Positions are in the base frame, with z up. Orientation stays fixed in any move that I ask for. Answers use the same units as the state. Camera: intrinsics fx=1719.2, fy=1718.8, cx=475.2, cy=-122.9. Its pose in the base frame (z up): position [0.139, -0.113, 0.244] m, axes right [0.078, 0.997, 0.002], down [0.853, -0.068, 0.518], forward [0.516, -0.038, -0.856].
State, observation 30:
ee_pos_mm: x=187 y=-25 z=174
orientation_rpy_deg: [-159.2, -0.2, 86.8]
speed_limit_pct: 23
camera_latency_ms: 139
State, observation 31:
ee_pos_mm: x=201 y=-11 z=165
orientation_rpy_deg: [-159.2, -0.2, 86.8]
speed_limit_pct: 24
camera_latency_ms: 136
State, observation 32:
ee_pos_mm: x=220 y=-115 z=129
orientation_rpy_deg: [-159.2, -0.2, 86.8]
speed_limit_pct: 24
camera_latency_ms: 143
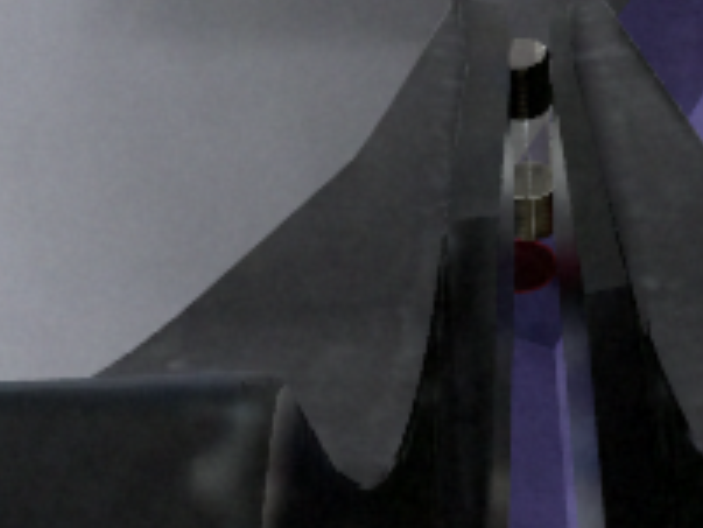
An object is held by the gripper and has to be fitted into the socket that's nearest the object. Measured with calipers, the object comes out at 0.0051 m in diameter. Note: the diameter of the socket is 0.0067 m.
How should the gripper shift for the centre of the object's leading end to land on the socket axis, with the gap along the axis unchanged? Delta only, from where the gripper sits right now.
x=0 y=-2 z=-3
